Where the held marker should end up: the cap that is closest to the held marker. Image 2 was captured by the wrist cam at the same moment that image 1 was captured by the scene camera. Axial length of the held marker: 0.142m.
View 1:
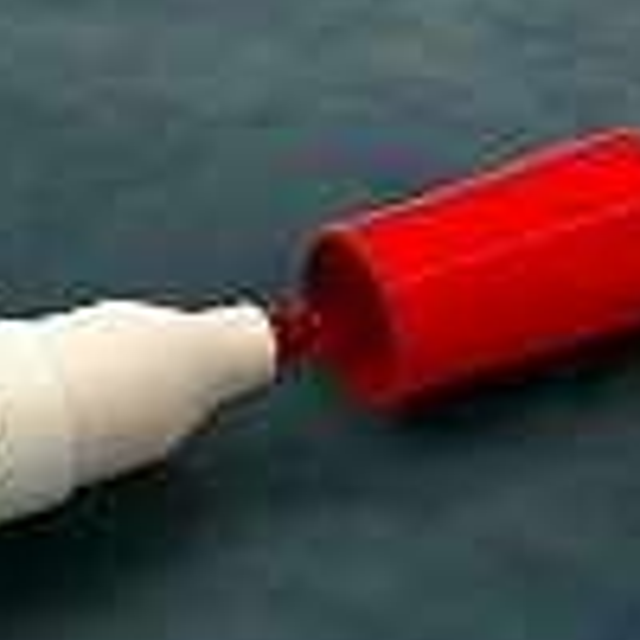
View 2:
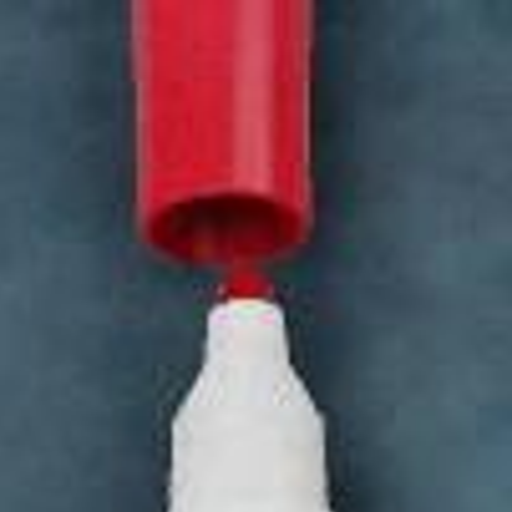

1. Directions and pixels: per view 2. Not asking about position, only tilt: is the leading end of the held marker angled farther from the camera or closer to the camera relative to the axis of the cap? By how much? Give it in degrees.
1° farther
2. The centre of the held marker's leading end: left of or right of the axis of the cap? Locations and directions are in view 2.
right
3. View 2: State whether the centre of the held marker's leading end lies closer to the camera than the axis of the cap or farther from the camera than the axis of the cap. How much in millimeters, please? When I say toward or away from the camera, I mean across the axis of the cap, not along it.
1.5 mm closer
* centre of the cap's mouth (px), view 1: [348, 317]
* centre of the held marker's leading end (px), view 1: [319, 323]
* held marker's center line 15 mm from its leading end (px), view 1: [160, 372]
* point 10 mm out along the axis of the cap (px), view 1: [247, 351]
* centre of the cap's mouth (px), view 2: [225, 230]
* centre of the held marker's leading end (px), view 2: [245, 259]
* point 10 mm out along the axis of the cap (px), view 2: [226, 325]
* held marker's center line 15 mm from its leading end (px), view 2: [247, 406]
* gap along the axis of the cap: 4.0 mm
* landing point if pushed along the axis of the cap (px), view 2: [244, 222]
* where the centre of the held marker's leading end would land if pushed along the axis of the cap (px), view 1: [360, 310]
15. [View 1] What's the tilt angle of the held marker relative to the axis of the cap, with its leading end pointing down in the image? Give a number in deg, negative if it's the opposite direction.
1
